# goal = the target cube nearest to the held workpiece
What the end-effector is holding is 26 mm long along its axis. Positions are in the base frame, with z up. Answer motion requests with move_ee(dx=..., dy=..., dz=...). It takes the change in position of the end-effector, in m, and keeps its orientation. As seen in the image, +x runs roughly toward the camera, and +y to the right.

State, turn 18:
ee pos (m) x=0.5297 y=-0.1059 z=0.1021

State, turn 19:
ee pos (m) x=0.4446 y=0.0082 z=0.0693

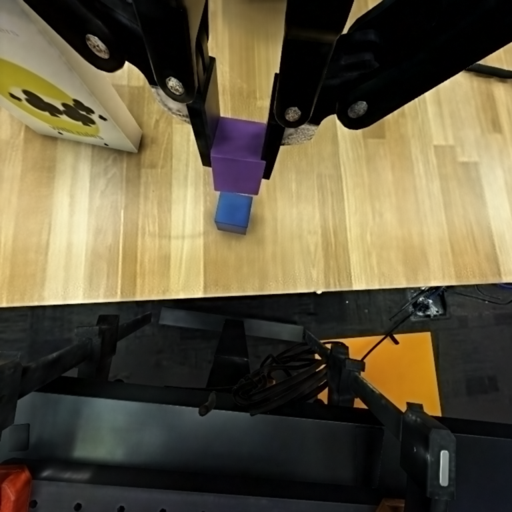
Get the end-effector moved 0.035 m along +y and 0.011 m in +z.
move_ee(dx=0.0000, dy=0.0350, dz=0.0110)

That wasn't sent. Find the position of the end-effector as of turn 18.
x=0.5297 y=-0.1059 z=0.1021
